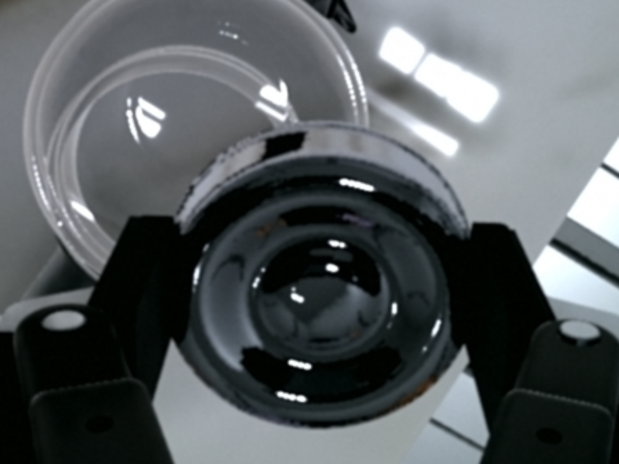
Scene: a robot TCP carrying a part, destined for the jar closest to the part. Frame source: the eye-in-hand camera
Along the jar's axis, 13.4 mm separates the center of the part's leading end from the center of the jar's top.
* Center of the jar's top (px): (176, 187)
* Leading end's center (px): (321, 261)
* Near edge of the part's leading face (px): (351, 122)
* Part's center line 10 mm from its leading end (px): (321, 290)
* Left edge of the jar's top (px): (44, 164)
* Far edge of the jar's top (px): (155, 308)
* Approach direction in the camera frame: [-0.06, -0.20, 0.98]
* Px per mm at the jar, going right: 5.5
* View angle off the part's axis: 29 deg
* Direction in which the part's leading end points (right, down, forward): [-0.05, -0.36, 0.93]
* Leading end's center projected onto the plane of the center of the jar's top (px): (319, 237)
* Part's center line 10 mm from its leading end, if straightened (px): (322, 281)
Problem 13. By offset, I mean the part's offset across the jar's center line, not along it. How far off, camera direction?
4.8 mm too far from the camera.
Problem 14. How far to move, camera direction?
4.8 mm toward the camera.
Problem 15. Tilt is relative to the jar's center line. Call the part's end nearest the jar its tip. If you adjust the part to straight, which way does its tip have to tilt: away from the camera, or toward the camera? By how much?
Away from the camera, 9 degrees
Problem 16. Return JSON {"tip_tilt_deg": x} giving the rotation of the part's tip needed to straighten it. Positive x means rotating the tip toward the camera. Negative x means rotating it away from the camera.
{"tip_tilt_deg": -9}
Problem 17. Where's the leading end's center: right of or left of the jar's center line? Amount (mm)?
Right, 27.6 mm
